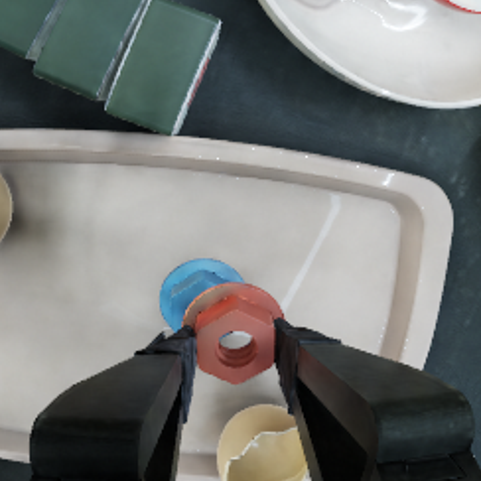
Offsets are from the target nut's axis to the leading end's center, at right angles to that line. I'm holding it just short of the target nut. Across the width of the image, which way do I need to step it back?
To the left.
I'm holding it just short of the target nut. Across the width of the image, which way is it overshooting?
To the right.
